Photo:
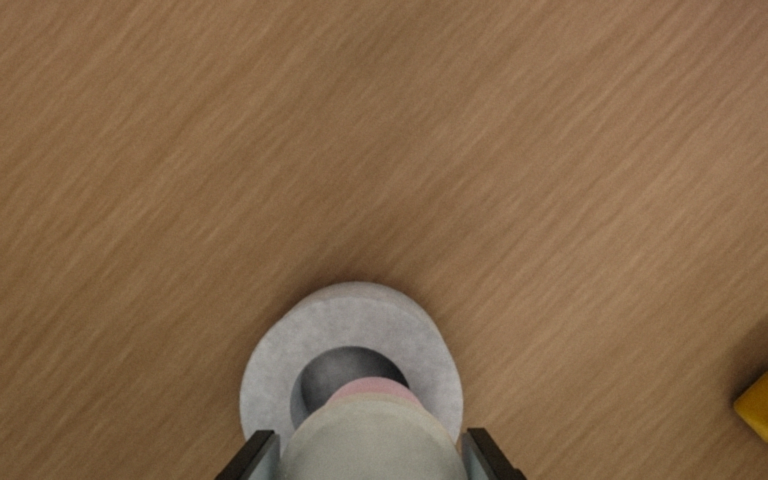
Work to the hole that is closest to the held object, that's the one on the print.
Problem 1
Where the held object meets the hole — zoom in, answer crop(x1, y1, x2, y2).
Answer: crop(260, 150, 590, 480)
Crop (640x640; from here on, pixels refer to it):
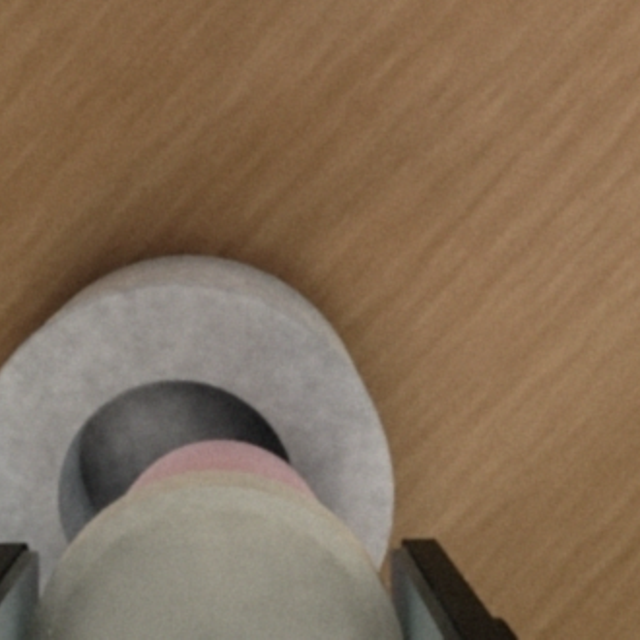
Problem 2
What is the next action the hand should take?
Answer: Tilt the held object's tail end 5.9 deg away from the viewer, pivoting on its leading end. Move the held object 10 mm to the left and 7 mm toward the viewer. Then push it straight in.
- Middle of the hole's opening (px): (176, 497)
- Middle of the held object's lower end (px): (220, 550)
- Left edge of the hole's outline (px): (58, 483)
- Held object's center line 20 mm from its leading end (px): (218, 593)
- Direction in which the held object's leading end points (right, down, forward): [-0.01, 0.06, 1.00]
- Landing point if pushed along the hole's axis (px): (220, 535)
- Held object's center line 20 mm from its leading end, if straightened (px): (216, 604)
